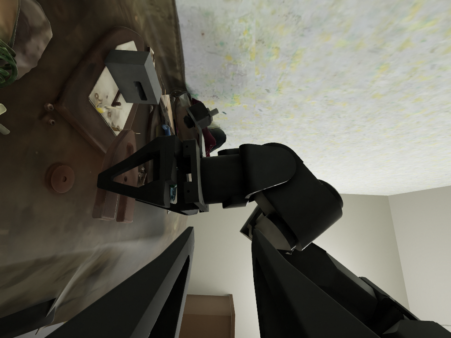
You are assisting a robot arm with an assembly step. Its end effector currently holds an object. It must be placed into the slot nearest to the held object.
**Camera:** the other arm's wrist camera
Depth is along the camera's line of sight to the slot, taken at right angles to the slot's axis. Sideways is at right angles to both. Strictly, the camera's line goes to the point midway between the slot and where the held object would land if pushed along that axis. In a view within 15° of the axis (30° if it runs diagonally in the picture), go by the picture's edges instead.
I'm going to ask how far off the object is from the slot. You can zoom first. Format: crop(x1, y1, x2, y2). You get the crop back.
crop(40, 30, 210, 200)
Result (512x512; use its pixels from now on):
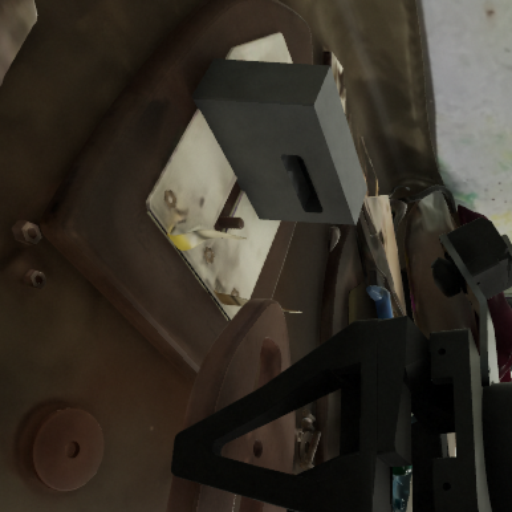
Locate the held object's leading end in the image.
(269,302)
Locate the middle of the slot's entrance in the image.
(303,185)
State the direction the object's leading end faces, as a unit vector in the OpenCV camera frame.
[-0.03, -0.94, 0.34]
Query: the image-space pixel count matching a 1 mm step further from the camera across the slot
1.4
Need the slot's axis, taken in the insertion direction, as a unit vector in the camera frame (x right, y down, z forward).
[0.04, -0.87, 0.49]
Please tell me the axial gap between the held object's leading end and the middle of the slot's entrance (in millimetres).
75.6
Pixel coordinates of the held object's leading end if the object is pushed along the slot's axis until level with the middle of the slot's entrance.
(312,188)
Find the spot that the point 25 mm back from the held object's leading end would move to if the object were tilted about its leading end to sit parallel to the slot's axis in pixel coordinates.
(252,347)
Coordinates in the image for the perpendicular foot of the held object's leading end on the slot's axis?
(258,299)
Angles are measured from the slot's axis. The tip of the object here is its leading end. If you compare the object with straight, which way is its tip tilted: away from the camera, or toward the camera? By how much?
Toward the camera, 6 degrees
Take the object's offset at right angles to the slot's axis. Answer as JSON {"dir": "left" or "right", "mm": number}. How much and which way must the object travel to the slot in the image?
{"dir": "left", "mm": 4.4}
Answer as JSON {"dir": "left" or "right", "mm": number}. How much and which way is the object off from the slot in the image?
{"dir": "right", "mm": 4.4}
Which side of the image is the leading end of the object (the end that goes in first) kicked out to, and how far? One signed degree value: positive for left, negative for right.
9°
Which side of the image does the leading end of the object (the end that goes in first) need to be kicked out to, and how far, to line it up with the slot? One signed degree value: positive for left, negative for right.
-9°
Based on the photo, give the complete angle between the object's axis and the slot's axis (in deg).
10
